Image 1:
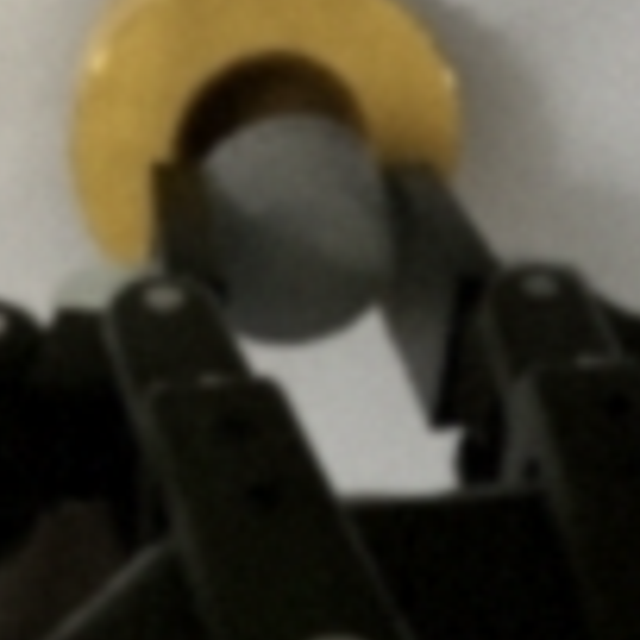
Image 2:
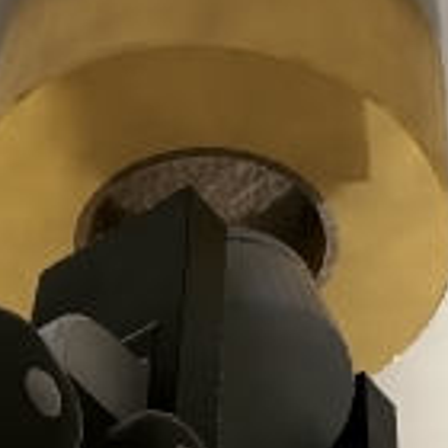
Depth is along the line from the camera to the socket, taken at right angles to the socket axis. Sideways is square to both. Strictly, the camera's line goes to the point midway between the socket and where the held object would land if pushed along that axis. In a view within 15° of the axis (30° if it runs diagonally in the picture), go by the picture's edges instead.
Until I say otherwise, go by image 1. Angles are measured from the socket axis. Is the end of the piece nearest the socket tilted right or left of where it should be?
right
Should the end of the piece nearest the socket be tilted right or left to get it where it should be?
left
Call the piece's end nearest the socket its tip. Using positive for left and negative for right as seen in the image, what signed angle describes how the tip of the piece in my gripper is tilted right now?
-7°
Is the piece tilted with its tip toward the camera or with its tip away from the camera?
It's tilted 18° with its tip toward the camera.
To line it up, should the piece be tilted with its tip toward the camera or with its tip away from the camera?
Tilt it 18° with its tip away from the camera.
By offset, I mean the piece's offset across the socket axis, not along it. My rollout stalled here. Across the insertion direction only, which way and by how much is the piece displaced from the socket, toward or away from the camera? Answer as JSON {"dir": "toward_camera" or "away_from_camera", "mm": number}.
{"dir": "away_from_camera", "mm": 1.0}
